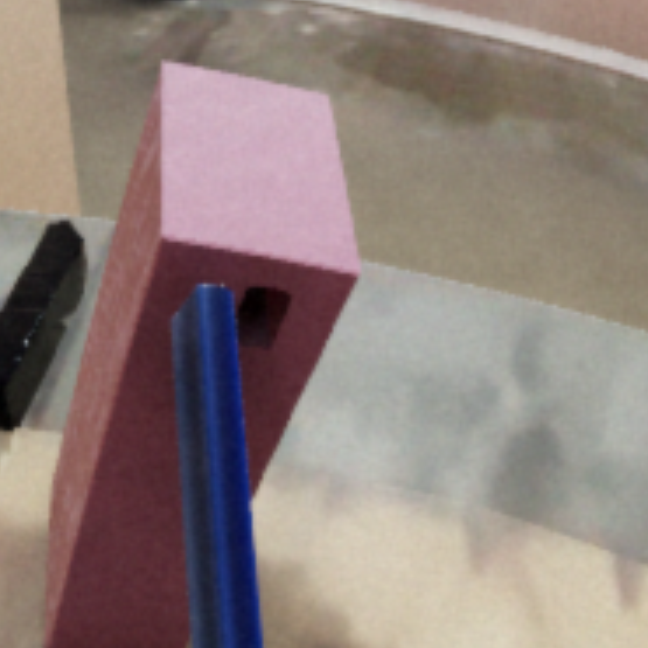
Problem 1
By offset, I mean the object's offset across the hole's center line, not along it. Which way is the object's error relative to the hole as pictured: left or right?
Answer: Left
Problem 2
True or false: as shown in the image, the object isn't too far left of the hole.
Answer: False
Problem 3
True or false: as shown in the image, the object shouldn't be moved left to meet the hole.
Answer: True
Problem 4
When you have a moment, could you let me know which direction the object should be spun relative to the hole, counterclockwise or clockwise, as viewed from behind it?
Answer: Counterclockwise
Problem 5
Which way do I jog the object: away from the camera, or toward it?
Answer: away
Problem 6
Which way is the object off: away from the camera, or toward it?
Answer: toward
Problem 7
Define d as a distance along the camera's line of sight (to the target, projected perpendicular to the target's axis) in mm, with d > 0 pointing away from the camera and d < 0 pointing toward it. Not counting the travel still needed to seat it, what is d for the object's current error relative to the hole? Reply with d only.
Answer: -6.7
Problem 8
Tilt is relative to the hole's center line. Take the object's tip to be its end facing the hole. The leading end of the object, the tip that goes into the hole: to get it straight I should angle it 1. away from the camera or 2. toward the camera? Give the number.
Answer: 1
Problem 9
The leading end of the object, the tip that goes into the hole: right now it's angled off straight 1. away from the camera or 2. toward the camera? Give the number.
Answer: 2
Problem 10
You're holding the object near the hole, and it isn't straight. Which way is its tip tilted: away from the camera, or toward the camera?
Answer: toward
